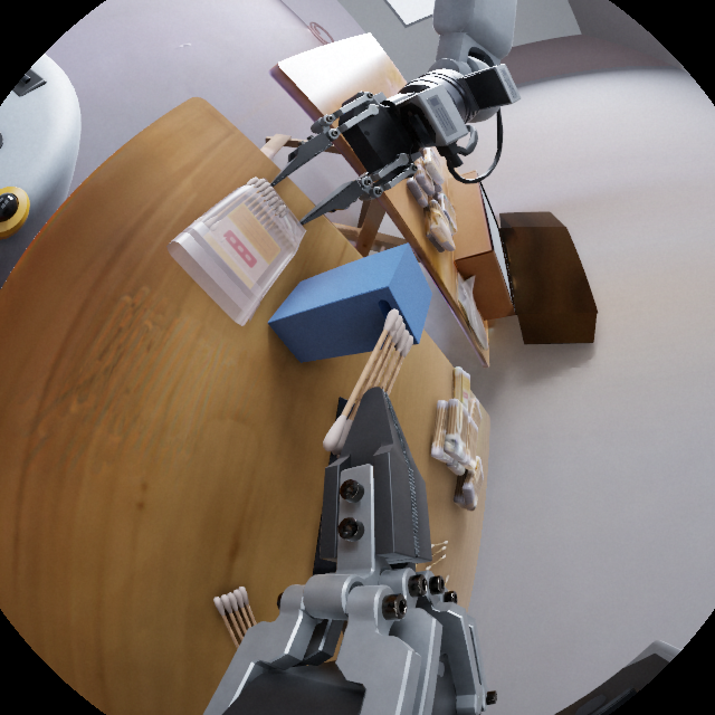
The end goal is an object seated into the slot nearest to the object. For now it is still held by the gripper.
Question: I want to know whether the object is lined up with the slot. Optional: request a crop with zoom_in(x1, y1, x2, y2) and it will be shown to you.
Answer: zoom_in(330, 280, 470, 420)
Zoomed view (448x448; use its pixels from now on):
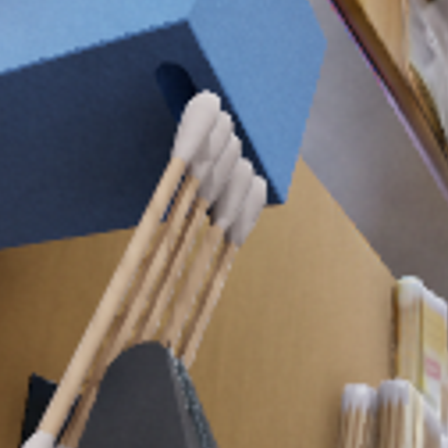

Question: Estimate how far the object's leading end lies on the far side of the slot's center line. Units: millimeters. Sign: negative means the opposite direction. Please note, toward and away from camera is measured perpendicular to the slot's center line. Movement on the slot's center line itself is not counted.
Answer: -3.0

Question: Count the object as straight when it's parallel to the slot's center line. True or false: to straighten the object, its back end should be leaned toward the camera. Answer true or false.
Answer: true

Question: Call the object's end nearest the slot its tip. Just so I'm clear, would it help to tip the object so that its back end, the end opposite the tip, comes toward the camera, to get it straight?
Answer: Yes
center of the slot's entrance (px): (194, 120)
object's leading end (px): (234, 139)
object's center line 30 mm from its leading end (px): (163, 298)
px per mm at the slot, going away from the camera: 5.0
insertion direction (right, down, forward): [0.33, -0.71, 0.62]
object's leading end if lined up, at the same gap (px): (187, 137)
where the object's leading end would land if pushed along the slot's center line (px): (240, 121)
